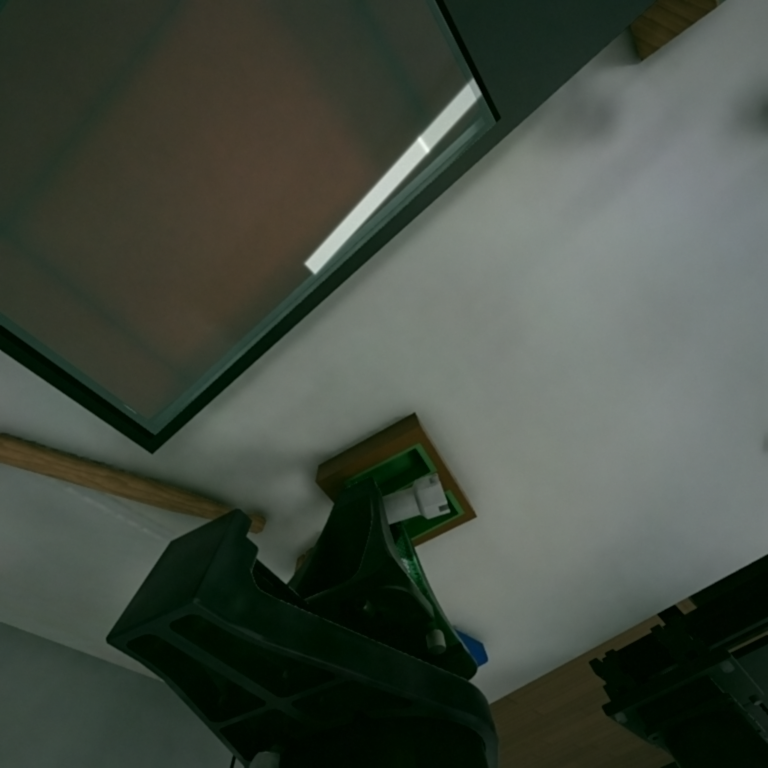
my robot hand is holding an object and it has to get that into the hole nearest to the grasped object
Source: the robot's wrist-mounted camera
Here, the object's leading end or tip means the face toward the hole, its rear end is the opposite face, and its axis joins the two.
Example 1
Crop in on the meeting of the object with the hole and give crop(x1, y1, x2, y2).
crop(310, 380, 480, 550)
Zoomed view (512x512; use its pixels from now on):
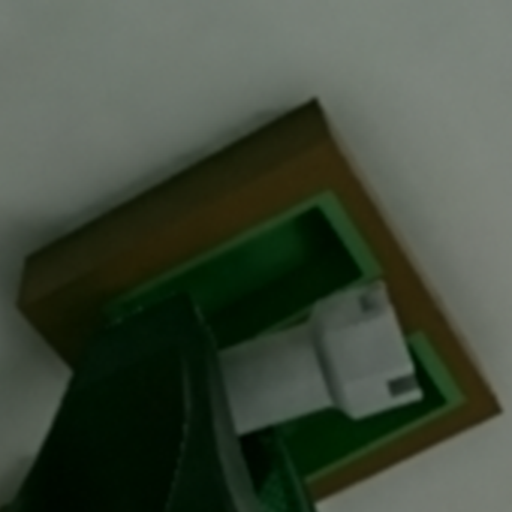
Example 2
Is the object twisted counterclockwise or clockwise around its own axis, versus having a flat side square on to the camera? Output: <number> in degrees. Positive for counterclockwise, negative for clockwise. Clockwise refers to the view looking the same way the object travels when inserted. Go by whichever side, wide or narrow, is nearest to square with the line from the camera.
8
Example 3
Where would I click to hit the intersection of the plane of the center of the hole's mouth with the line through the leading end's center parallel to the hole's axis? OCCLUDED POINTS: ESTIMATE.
(262,279)
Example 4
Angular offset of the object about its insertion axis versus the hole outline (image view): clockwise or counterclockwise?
clockwise
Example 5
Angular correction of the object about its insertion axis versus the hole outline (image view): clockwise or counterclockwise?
counterclockwise
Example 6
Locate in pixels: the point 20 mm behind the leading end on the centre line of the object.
(288,416)
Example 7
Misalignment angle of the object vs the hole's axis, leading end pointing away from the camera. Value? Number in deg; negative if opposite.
-1
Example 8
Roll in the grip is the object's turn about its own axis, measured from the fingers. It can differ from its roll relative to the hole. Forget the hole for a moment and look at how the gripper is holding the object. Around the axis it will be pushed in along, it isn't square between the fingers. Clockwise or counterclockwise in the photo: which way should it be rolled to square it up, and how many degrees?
counterclockwise, 10 degrees
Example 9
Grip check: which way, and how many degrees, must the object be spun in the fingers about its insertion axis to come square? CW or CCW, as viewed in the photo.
CCW 10°
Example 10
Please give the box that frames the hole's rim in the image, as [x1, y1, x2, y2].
[120, 200, 366, 376]
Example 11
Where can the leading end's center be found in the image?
(272,330)
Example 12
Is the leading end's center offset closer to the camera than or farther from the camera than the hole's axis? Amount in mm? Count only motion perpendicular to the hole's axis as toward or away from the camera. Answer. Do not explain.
Closer, 2 mm
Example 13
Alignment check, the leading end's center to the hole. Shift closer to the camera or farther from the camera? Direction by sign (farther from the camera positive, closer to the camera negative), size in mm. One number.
2
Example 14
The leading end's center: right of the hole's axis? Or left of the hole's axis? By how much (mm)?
Right, 4 mm
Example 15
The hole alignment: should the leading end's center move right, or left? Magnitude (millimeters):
Left, 4 mm
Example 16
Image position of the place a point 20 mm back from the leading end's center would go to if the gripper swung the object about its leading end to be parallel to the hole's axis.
(288,414)
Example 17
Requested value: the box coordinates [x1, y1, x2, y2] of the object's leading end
[151, 281, 386, 385]
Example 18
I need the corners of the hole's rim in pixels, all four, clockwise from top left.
(120,305), (315,200), (366,278), (178,376)
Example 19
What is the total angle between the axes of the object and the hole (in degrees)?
1°
